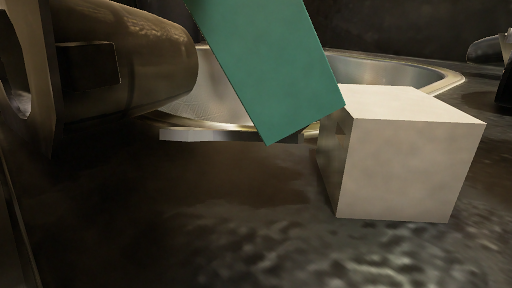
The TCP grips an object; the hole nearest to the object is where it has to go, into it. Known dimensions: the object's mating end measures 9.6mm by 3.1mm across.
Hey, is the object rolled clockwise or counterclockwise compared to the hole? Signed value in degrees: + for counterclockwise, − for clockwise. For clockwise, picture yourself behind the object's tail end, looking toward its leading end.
19
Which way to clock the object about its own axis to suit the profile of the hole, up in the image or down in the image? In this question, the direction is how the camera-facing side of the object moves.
Down
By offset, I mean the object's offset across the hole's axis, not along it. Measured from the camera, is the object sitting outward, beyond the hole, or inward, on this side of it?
Inward
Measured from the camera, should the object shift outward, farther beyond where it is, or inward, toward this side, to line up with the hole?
Outward
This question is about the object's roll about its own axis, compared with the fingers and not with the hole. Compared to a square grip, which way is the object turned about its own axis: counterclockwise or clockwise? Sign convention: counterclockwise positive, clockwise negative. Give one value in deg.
13
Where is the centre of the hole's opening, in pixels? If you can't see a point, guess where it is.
(340, 134)
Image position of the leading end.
(303, 138)
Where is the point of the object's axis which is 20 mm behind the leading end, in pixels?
(238, 135)
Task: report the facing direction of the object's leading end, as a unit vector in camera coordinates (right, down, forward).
[1.00, 0.04, -0.02]
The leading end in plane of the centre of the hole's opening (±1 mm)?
No
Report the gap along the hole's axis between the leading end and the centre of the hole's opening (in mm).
12.7
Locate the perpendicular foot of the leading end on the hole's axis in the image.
(301, 132)
